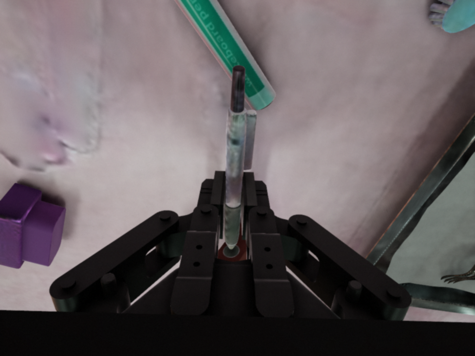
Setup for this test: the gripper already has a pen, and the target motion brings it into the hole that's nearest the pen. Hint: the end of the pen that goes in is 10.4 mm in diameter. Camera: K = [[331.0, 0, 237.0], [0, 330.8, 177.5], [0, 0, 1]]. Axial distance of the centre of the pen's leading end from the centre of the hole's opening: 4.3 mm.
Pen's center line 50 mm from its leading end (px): [232, 204]
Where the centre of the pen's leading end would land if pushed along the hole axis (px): [231, 251]
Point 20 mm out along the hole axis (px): [227, 233]
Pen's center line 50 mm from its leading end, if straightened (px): [220, 198]
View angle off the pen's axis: 32 degrees
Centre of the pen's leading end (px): [231, 247]
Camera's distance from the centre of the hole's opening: 25.3 cm
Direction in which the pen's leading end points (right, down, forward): [-0.04, 0.69, 0.72]
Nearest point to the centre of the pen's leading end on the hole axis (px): [230, 247]
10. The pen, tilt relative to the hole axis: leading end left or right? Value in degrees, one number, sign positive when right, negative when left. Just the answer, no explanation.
-7
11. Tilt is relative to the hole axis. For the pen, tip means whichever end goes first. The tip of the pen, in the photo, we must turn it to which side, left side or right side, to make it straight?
right
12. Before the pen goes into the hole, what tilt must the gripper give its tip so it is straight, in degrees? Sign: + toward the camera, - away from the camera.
+9°
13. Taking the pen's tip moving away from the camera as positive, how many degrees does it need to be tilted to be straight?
-9°
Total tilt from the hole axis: 11 degrees
